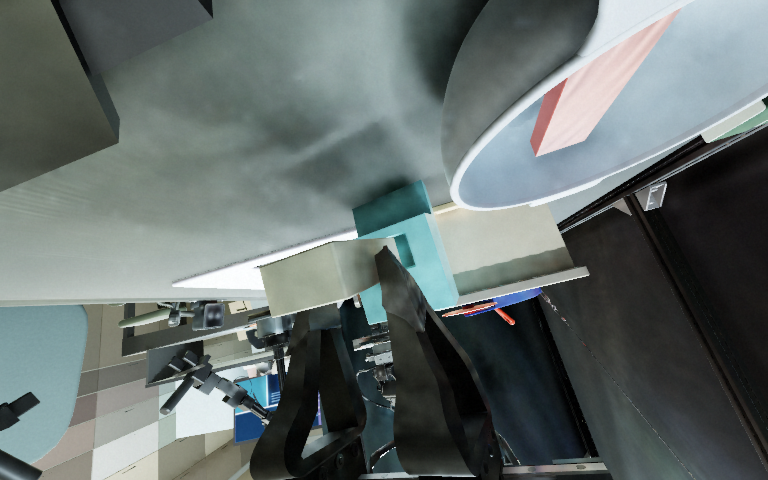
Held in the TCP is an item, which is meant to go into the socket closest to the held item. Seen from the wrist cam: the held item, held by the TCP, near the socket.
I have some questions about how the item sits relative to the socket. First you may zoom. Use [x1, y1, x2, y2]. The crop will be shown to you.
[210, 150, 440, 380]
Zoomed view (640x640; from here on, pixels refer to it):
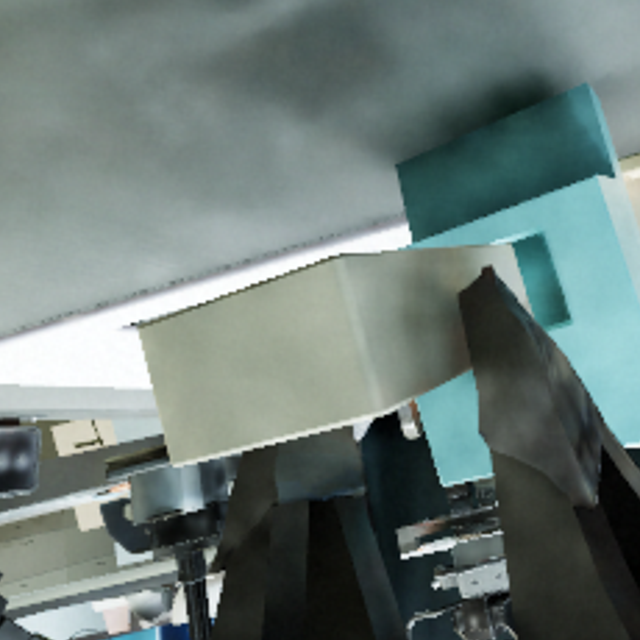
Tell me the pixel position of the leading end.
(456, 308)
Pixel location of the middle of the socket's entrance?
(487, 297)
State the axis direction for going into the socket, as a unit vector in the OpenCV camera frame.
[0.37, -0.05, 0.93]
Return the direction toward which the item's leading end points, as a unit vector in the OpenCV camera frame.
[0.36, -0.03, 0.93]
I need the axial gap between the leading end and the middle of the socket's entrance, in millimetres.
30.4 mm
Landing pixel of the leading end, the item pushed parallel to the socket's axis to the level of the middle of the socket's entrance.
(502, 294)
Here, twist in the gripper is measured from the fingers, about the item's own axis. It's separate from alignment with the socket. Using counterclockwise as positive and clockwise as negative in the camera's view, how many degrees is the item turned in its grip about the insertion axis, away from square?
-6°
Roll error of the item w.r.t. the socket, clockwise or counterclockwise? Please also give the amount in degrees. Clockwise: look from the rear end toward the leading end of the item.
Clockwise, 1°
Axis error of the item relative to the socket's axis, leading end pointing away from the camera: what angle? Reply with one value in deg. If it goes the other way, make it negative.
1
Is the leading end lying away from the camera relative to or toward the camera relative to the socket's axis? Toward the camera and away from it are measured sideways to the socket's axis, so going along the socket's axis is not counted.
Toward
